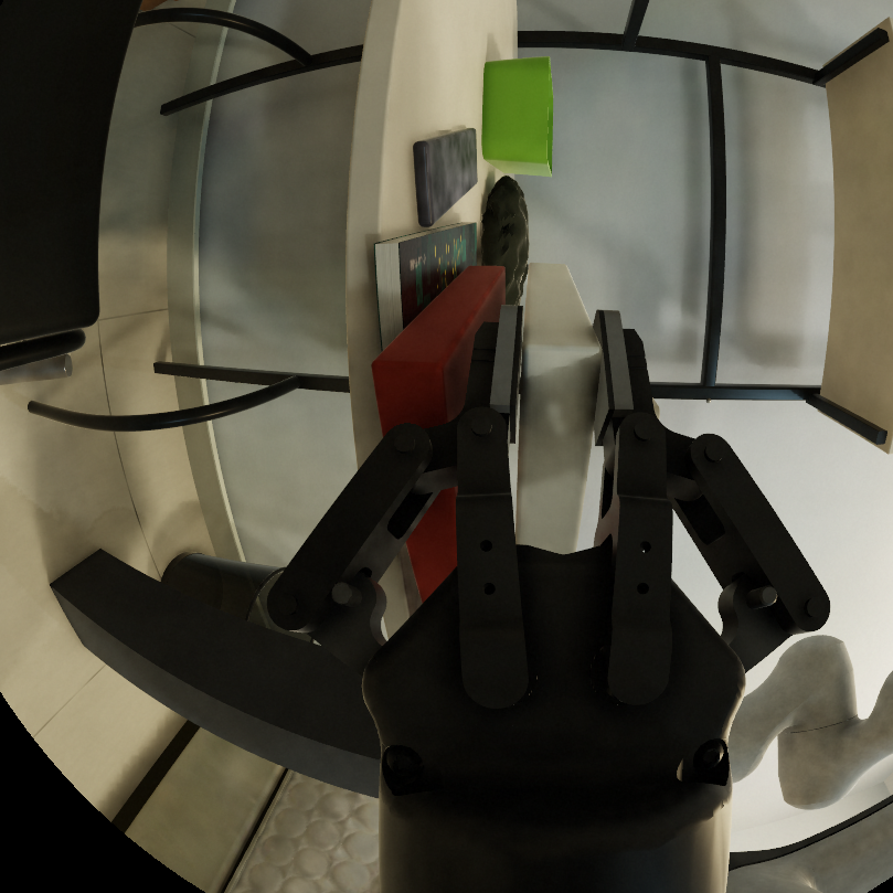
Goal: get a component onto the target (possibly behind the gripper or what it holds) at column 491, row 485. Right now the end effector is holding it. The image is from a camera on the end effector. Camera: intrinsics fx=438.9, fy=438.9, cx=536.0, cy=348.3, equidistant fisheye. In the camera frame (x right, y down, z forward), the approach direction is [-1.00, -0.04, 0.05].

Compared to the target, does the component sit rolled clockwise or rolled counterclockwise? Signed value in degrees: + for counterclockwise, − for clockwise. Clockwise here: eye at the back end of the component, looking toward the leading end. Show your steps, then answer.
Across its leading end, its midline runs from (514, 592) to (526, 288)
Matched to the target, that would run from (514, 588) to (526, 289)
So it's rolled about 2° clockwise
Answer: -2
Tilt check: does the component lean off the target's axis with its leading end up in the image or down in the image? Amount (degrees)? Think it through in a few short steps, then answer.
Leading end at (518, 476)
20 mm back along its center line: (556, 477)
If it were straight, that would be at (556, 478)
The difference has a component of 0.5 px up in the image
At about 1.88 px/mm, that's 0.5 / 1.88 = 0.3 mm
Its back end leans asin(0.3 / 20) = 1° that way, so its leading end points down in the image
Answer: 1° down
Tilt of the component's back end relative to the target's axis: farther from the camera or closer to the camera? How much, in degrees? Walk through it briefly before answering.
If it were straight, the component would be seen about 86° from end-on
It's seen about 90° from end-on
Its back end leans 90 - 86 = 4° farther from the camera, so its leading end points closer to the camera
Answer: 4° farther
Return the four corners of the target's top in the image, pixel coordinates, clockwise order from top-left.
(505, 265), (509, 525), (484, 687), (442, 365)
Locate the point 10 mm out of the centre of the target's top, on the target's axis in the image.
(510, 486)
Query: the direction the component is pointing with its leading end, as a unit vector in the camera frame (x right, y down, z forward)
[-1.00, -0.05, -0.02]
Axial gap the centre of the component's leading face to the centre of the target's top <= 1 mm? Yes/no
no
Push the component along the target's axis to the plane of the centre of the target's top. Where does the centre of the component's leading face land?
(490, 474)
